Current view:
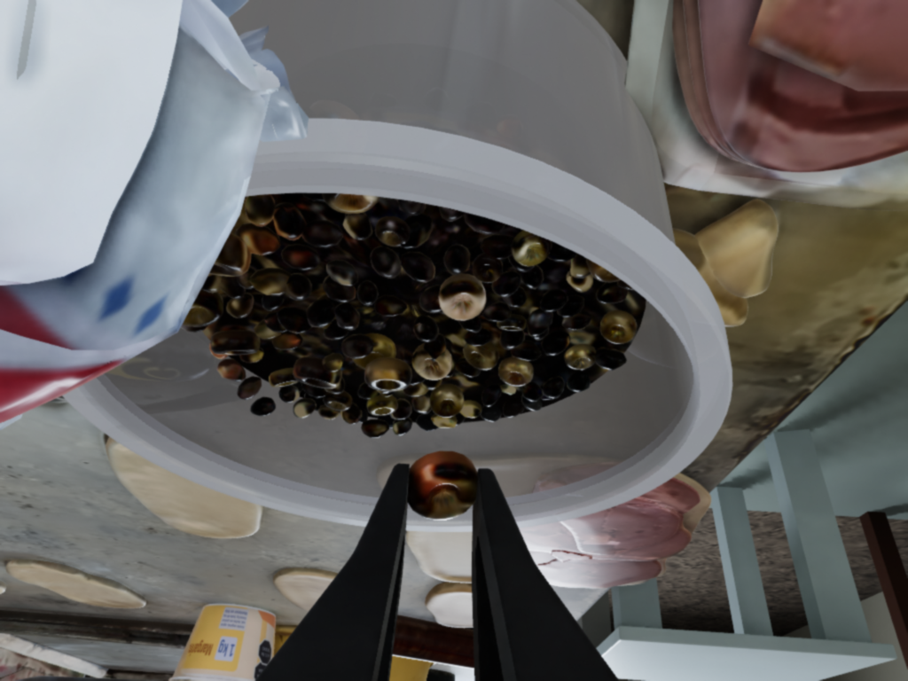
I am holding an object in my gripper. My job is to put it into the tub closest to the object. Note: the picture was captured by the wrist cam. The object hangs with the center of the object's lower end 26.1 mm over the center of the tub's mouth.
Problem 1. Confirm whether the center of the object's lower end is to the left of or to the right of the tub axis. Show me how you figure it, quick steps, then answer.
Leading end at [440, 473], tub at [386, 423]
Gap along the axis ≈ 26.1 mm
Pushed straight in, it lands at [447, 381]
Its miss has a component of 55.6 px to the right
Scale that way ≈ 3.52 px/mm
Offset = 55.6 / 3.52 = 15.8 mm
Answer: Right
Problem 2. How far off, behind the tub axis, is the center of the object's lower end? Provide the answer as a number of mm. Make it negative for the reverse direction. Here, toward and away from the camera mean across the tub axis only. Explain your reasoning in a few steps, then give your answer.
Leading end at [440, 473], tub at [386, 423]
Gap along the axis ≈ 26.1 mm
Pushed straight in, it lands at [447, 381]
Its miss has a component of 48.0 px toward the viewer
Scale that way ≈ 1.71 px/mm
Offset = 48.0 / 1.71 = 28.1 mm
Answer: -28.1
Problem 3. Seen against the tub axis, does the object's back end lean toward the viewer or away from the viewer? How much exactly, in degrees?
22° toward
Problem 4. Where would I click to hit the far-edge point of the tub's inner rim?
[382, 522]
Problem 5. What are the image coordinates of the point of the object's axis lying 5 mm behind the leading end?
[442, 488]
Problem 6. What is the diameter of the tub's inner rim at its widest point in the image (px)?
643
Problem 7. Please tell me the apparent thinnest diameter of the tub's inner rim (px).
318
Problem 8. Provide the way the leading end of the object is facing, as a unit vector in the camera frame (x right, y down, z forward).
[-0.13, -0.55, 0.83]
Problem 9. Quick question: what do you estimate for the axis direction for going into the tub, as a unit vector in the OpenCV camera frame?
[0.06, -0.82, 0.58]
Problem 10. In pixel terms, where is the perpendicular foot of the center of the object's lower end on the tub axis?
[374, 507]
